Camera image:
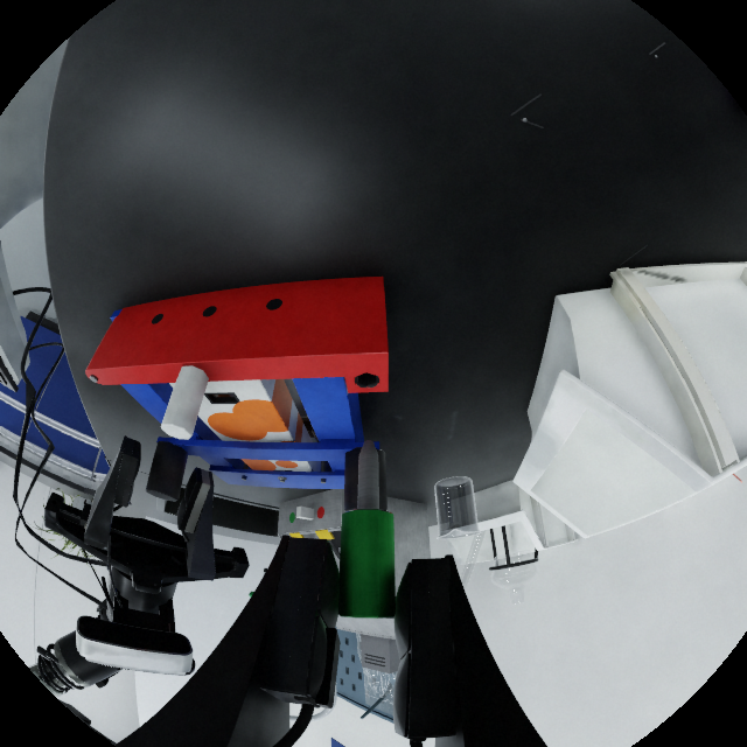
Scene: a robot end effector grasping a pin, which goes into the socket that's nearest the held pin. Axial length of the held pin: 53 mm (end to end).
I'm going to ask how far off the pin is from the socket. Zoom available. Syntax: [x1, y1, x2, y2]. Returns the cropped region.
[240, 280, 510, 550]
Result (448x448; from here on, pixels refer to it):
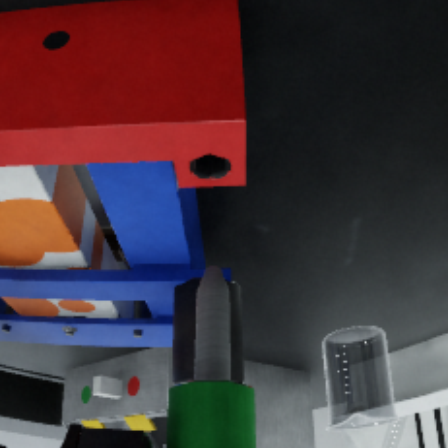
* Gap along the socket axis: 26.6 mm
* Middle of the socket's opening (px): [210, 167]
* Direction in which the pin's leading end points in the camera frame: [0.00, -0.74, 0.67]
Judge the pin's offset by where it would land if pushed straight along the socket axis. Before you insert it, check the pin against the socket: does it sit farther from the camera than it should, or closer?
Closer
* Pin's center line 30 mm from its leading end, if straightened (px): [215, 427]
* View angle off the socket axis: 55 degrees
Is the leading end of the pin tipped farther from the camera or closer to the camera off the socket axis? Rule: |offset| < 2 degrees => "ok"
Farther
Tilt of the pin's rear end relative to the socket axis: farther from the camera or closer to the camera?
Closer
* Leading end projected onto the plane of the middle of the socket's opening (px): [212, 155]
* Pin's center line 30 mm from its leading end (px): [211, 424]
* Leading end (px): [213, 268]
